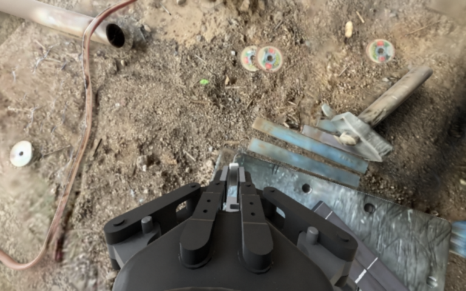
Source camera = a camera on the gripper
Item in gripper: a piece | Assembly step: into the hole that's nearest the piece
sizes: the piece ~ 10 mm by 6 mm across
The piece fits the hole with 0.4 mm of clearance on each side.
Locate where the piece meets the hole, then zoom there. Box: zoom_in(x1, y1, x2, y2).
zoom_in(180, 150, 280, 250)
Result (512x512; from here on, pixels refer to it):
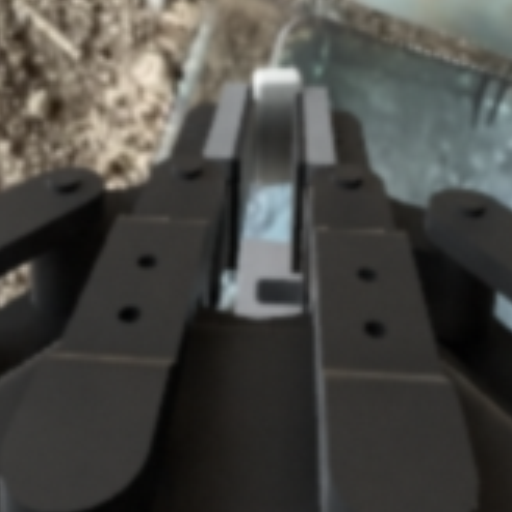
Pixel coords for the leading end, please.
(273, 179)
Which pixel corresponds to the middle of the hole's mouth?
(281, 291)
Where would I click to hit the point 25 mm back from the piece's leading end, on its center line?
(277, 85)
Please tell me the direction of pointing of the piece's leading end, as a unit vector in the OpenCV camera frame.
[-0.03, 0.92, 0.39]
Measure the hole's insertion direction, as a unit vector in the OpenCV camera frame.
[-0.04, 0.92, 0.39]
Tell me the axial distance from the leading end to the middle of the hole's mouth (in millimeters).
26 mm
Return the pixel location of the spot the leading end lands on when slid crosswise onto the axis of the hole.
(286, 203)
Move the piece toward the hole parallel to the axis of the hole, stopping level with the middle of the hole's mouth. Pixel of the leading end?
(269, 265)
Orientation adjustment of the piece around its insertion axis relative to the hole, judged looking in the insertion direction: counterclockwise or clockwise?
clockwise
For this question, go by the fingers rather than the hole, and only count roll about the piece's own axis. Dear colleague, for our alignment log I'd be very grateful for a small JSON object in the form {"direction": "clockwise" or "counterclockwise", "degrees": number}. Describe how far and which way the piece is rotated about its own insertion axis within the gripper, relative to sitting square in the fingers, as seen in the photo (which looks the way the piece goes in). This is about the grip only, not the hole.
{"direction": "counterclockwise", "degrees": 13}
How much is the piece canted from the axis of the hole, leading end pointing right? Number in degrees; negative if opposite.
0
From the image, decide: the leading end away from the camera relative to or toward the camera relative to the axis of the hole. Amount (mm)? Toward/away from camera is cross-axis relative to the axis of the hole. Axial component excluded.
Away, 8 mm
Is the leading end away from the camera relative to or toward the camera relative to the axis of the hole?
Away
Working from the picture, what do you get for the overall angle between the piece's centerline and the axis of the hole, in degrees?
0°
